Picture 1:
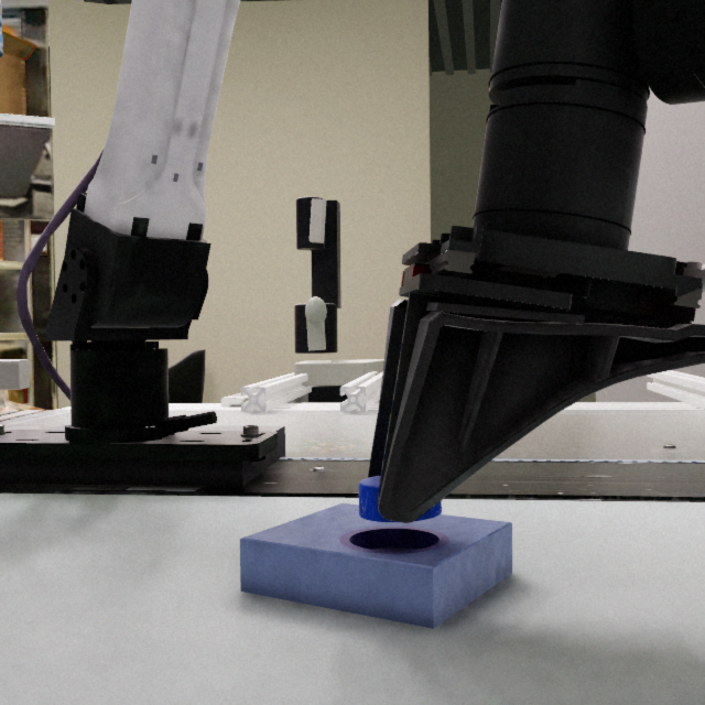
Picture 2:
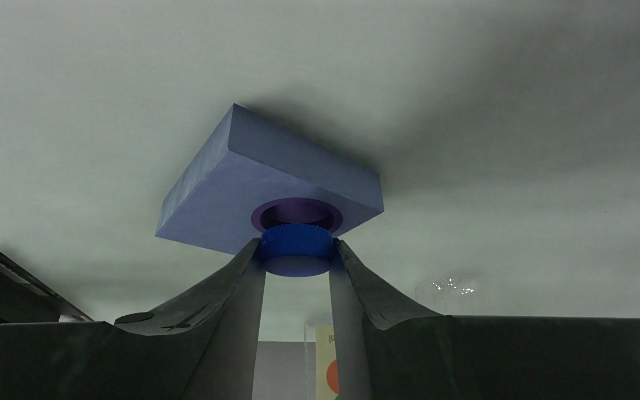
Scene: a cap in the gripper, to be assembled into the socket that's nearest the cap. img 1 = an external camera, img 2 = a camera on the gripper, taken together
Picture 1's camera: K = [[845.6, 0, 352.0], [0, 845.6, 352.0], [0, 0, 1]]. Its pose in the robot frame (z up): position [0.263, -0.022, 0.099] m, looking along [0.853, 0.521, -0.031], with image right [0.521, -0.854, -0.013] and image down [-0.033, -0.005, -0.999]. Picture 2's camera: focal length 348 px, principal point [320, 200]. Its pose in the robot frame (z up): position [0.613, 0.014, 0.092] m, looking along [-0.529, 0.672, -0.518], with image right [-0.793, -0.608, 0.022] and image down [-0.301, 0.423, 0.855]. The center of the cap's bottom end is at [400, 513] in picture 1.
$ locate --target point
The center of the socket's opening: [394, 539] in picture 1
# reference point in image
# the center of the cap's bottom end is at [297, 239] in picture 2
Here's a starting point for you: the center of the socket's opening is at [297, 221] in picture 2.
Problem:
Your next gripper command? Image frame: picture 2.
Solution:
Swing the cap's tail end 2 degrees toward the camera, pivoting on its leading end. Shift the cap 2.4 mm away from the camera. Then push it straight in.
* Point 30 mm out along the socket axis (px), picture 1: [393, 458]
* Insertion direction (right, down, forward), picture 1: [0.01, 1.00, 0.03]
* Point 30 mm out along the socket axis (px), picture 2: [296, 288]
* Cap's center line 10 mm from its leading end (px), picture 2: [296, 261]
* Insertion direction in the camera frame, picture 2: [-0.02, -0.85, 0.52]
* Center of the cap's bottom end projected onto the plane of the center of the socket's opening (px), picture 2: [297, 218]
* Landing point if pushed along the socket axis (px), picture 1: [400, 539]
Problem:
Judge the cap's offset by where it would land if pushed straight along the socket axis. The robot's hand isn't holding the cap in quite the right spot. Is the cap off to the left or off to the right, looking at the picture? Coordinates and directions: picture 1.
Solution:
It's off to the right.
